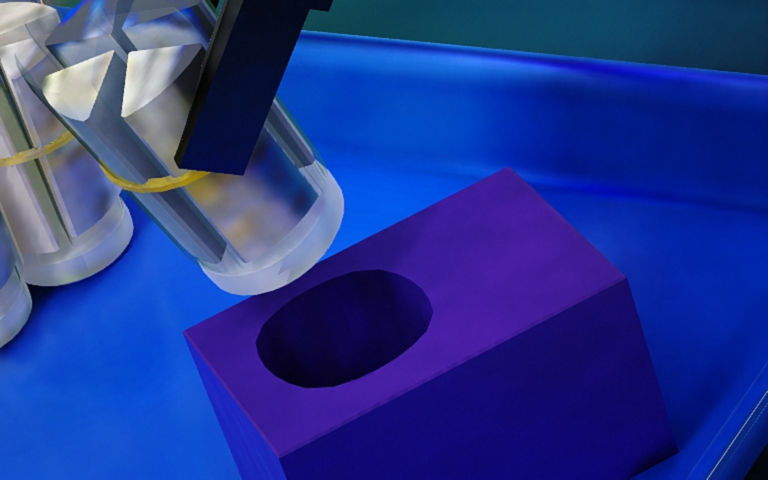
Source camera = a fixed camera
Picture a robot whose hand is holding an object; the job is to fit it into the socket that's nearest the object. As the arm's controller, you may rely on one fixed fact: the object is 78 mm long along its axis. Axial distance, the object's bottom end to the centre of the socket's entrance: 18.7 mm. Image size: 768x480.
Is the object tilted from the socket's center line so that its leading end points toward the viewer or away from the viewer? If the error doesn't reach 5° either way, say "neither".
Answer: Away
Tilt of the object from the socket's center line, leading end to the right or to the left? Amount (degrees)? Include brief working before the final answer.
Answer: Leading end at [277, 234]
50 mm back along its center line: [164, 97]
If it were straight, that would be at [210, 56]
The difference has a component of 56.8 px to the left
At about 4.56 px/mm, that's 56.8 / 4.56 = 12.5 mm
Its upper end leans asin(12.5 / 50) = 14° that way, so its leading end points to the right
Answer: Right, 14°
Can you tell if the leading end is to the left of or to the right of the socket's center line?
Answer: Left
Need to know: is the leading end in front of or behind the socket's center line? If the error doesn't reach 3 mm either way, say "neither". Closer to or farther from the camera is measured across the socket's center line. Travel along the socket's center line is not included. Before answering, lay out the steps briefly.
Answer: Leading end at [277, 234], socket at [343, 327]
Gap along the axis ≈ 18.7 mm
Pushed straight in, it lands at [300, 297]
Its miss has a component of 42.9 px away from the viewer
Scale that way ≈ 2.45 px/mm
Offset = 42.9 / 2.45 = 17.5 mm
Answer: Behind
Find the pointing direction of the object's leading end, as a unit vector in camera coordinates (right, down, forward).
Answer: [0.47, 0.60, 0.65]
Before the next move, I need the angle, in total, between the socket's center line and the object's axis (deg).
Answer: 16°
